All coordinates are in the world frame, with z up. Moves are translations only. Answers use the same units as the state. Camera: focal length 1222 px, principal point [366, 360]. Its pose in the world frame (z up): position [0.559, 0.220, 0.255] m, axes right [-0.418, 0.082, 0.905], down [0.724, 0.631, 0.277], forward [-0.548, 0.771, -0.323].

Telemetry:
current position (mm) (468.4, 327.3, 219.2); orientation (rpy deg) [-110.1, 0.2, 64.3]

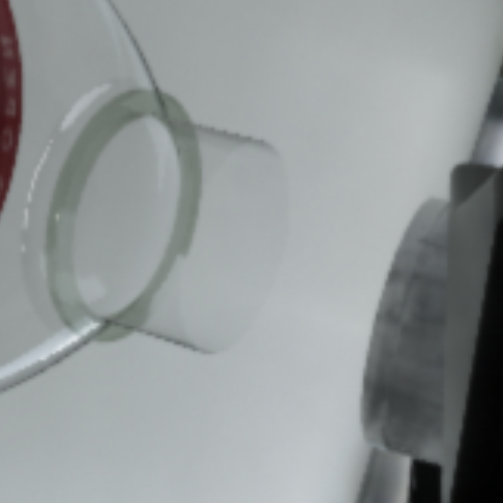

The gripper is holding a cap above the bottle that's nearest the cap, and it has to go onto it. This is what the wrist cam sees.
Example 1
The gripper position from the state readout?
(468.4, 327.3, 219.2)
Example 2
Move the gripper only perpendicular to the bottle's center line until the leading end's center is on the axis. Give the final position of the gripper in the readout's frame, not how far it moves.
(469.8, 321.0, 219.2)
